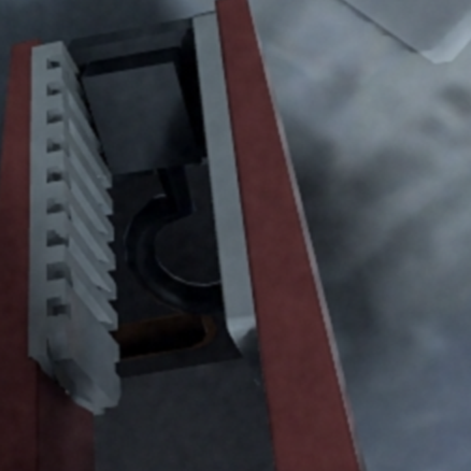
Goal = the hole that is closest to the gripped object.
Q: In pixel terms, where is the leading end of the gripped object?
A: (212, 312)
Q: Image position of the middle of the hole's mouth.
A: (136, 339)
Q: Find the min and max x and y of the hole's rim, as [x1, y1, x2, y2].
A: [67, 312, 207, 364]
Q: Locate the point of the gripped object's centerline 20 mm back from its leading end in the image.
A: (177, 192)
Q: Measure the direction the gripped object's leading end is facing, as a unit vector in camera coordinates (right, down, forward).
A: [0.27, 0.89, 0.36]
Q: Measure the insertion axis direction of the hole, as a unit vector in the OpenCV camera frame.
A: [0.29, 0.84, 0.46]
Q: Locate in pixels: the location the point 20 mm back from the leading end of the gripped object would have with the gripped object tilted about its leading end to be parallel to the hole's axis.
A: (176, 202)
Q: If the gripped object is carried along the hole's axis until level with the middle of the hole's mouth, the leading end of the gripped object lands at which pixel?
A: (224, 347)
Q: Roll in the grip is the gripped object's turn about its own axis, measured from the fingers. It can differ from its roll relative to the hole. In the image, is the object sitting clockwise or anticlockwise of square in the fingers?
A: clockwise
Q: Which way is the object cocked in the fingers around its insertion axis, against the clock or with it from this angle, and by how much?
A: With the clock, 6.4°
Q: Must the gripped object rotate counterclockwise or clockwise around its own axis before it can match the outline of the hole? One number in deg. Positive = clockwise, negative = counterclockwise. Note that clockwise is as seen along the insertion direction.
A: -7.5
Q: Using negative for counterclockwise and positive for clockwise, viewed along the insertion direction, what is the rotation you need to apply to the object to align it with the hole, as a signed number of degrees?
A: -7.5°
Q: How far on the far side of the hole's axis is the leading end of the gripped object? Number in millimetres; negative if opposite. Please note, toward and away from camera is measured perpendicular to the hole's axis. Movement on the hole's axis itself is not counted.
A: -7.9
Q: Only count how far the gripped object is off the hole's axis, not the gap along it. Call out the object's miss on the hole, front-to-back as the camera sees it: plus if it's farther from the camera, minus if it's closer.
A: -7.9 mm
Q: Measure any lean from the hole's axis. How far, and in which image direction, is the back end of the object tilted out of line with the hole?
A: 1.9° to the right
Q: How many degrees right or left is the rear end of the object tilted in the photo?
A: 1.9° right.
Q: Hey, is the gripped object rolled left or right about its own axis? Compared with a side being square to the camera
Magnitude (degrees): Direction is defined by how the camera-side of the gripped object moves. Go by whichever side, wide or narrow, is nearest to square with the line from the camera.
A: 17.8° left
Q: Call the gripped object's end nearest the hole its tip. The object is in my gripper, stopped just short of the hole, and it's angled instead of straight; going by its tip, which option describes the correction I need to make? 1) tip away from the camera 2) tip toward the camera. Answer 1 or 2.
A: 1
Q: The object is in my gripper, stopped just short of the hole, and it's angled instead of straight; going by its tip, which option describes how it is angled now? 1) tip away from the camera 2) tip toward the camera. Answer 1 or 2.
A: 2
